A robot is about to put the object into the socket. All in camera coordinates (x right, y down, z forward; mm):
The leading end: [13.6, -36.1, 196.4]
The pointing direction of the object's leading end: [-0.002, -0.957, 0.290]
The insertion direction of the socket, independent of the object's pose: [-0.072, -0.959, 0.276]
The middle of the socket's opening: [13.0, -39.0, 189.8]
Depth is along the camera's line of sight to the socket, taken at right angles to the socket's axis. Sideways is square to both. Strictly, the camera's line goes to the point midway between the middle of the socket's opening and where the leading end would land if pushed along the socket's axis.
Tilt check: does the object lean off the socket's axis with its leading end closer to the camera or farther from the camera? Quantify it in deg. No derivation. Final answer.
farther, 1.2°
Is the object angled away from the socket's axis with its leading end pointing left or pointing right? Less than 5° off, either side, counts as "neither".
neither
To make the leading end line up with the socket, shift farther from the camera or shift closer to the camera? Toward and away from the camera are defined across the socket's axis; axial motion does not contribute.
closer
